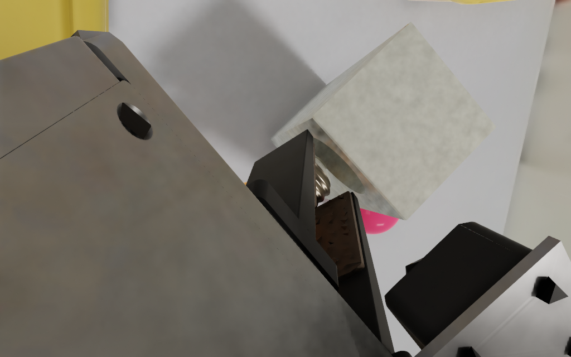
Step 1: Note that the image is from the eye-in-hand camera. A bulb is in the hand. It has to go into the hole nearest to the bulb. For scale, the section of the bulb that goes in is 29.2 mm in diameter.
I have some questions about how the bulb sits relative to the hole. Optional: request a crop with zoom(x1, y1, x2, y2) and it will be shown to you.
zoom(260, 80, 400, 220)
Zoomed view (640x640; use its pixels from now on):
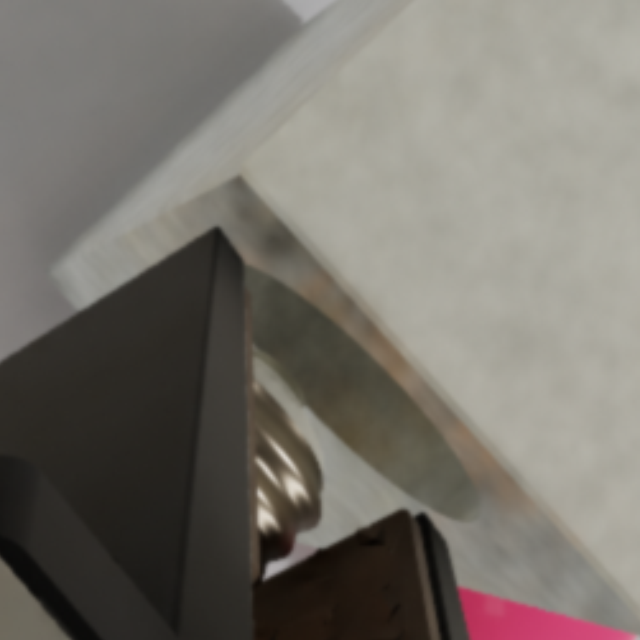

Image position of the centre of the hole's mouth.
(345, 393)

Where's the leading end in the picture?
(281, 373)

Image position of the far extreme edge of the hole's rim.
(317, 417)

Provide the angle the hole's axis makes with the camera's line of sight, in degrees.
77.0°

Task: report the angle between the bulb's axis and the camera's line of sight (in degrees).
70.9°

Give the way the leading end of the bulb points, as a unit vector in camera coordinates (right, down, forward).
[0.70, -0.68, 0.23]

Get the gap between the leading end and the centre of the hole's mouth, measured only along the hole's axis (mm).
3 mm

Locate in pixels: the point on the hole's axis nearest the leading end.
(322, 416)

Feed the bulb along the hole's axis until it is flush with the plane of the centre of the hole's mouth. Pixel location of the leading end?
(304, 351)

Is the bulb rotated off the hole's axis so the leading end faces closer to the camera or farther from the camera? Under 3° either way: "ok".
Farther

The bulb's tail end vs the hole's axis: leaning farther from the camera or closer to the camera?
Closer
